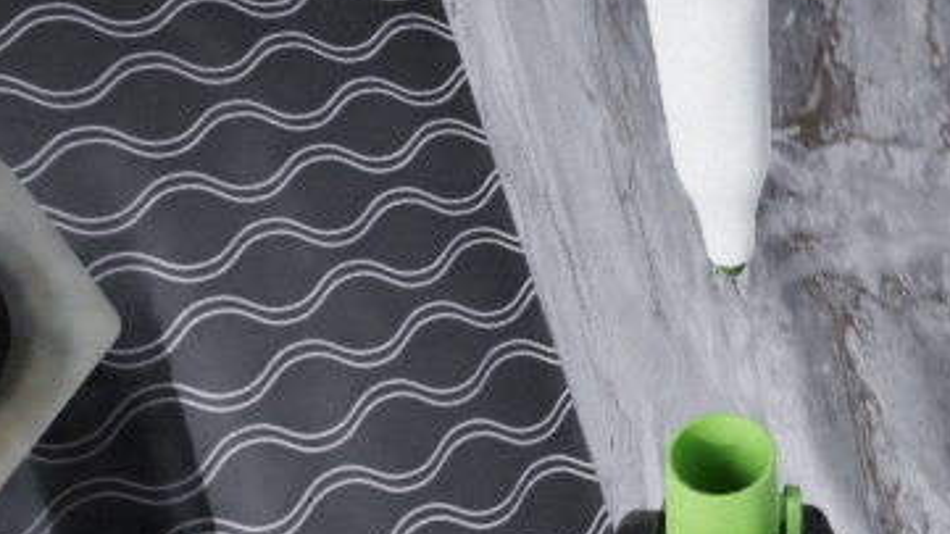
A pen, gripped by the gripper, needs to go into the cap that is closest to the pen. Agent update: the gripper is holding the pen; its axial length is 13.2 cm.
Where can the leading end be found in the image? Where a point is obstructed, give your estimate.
x=733, y=274

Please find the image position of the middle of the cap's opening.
x=721, y=453

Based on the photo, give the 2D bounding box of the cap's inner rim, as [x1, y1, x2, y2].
[672, 417, 769, 493]

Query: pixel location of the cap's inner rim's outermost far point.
x=720, y=416

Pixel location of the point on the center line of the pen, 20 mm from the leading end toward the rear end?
x=715, y=86

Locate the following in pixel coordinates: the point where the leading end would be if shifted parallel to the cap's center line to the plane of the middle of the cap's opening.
x=735, y=417

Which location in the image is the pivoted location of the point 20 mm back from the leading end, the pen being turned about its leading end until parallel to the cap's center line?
x=729, y=70

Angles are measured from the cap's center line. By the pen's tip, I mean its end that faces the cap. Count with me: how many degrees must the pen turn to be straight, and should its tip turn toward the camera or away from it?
7 degrees, toward the camera.

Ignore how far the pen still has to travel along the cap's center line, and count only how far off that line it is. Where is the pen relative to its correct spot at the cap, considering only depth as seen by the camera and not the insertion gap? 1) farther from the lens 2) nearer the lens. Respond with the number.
1
